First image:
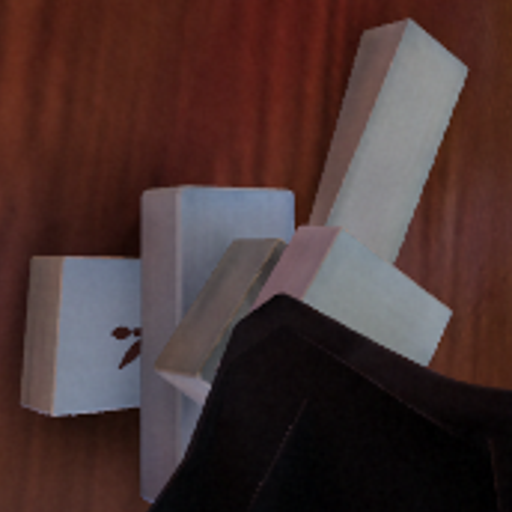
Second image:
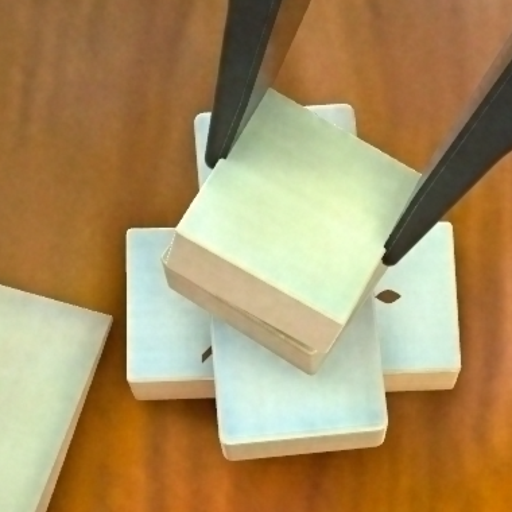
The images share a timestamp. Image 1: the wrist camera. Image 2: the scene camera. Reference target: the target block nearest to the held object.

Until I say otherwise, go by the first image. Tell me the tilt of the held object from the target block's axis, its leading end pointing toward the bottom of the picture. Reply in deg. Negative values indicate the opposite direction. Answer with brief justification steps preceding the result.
Leading end at (317, 335)
10 mm back along its center line: (346, 343)
If it were straight, that would be at (355, 339)
The difference has a component of 5.2 px toward the bottom of the picture
At about 5.93 px/mm, that's 5.2 / 5.93 = 0.9 mm
Its tail end leans asin(0.9 / 10) = 5° that way, so its leading end points toward the top of the picture
Answer: -5
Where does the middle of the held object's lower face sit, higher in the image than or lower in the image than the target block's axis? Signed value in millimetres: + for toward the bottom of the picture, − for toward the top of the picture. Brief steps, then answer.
Leading end at (317, 335), target block at (292, 349)
Gap along the axis ≈ 6.9 mm
Pushed straight on, it lands at (292, 332)
Its miss has a component of 16.2 px toward the top of the picture
Scale that way ≈ 5.46 px/mm
Offset = 16.2 / 5.46 = 3.0 mm
Answer: -3.0
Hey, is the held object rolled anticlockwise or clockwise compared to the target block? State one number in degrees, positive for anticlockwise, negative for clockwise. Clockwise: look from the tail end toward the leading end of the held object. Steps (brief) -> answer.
Across its leading end, its midline runs from (276, 410) to (354, 265)
Matched to the target block, that would run from (271, 406) to (359, 269)
So it's rolled about 5° anticlockwise
Answer: 5
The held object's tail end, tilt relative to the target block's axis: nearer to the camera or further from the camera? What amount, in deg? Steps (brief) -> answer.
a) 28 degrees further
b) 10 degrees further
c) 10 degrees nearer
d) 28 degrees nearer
Leading end at (317, 335)
10 mm back along its center line: (346, 343)
If it were straight, that would be at (355, 339)
The difference has a component of 7.6 px nearer to the camera
At about 4.12 px/mm, that's 7.6 / 4.12 = 1.8 mm
Its tail end leans asin(1.8 / 10) = 10° that way, so its leading end points further from the camera
Answer: c
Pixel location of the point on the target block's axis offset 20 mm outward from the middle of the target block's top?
(368, 358)
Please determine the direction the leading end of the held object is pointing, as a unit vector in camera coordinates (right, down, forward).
[-0.57, 0.03, 0.82]
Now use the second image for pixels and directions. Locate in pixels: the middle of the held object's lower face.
(287, 239)
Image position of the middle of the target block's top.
(286, 235)
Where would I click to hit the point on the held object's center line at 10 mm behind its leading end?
(299, 214)
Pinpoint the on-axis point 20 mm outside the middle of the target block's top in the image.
(285, 192)
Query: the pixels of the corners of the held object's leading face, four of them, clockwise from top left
(251, 126), (404, 213), (325, 356), (163, 266)
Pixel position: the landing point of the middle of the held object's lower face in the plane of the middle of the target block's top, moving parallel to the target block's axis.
(288, 252)
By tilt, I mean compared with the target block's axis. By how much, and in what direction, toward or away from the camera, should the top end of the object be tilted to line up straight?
4° toward the camera
